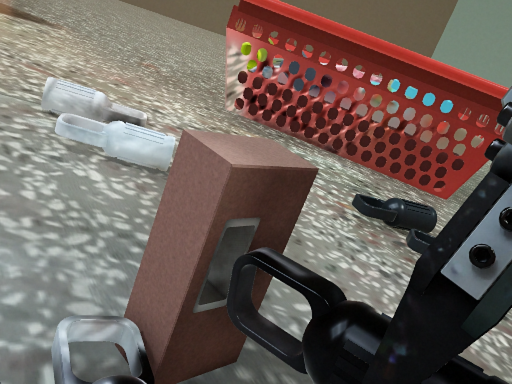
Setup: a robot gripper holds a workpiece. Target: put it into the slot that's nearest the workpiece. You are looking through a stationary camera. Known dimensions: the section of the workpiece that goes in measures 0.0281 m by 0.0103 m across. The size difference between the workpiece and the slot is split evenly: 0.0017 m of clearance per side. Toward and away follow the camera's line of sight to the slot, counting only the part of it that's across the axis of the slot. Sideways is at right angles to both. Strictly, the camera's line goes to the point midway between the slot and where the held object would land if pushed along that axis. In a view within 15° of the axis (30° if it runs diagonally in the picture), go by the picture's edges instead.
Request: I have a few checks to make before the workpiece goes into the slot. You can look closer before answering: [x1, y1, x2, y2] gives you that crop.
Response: [160, 94, 450, 384]
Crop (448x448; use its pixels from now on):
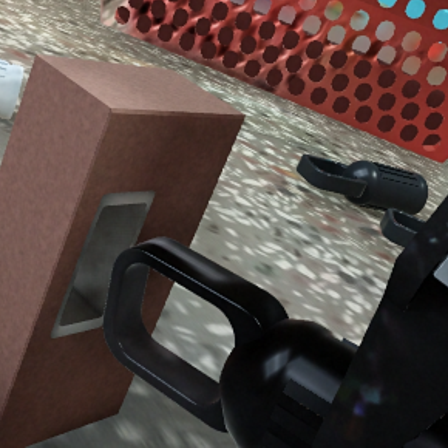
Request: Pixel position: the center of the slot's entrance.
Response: (102, 265)
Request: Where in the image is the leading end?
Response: (122, 286)
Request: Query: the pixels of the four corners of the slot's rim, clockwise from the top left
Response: (102, 206), (147, 202), (102, 317), (56, 327)
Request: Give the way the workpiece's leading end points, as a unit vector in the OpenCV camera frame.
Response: [-0.74, -0.36, 0.56]
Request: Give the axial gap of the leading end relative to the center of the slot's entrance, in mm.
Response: 7.6
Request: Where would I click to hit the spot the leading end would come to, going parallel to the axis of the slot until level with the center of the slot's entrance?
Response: (100, 266)
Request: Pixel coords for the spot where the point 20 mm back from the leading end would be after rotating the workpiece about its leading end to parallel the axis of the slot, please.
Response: (184, 344)
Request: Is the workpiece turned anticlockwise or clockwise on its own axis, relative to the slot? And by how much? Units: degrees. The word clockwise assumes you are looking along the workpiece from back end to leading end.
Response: 7° anticlockwise
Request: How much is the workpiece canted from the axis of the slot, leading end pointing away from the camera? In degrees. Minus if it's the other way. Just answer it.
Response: -1
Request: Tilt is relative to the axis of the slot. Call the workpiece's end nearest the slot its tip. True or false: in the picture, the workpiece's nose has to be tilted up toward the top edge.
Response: True
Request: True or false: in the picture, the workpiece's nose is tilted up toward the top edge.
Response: False
